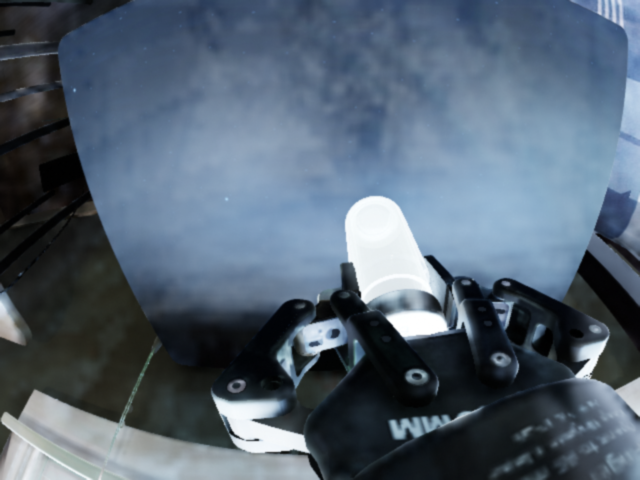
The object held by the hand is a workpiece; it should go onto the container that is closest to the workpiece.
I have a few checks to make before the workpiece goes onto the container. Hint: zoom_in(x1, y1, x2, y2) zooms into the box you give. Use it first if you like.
zoom_in(300, 260, 450, 410)
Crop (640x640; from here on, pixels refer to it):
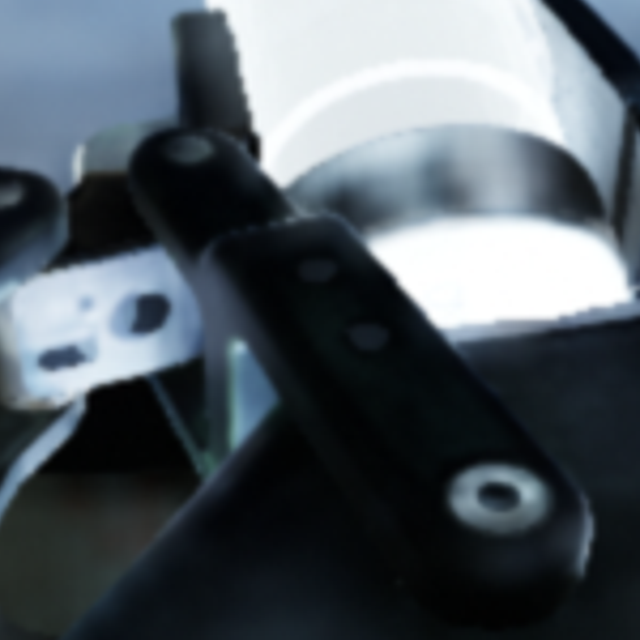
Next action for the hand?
Tilt the workpiece's back end 6 degrees toward the viewer, pivoting on its leading end. Move the workpiece 6.5 mm toward the viewer. Then push it straight on.
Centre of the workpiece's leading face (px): x=420, y=249
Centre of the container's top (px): x=407, y=187
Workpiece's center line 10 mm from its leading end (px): x=436, y=318
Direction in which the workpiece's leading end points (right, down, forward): [-0.01, -0.60, 0.80]
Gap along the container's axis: 4.2 mm
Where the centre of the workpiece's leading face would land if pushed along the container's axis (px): x=414, y=224
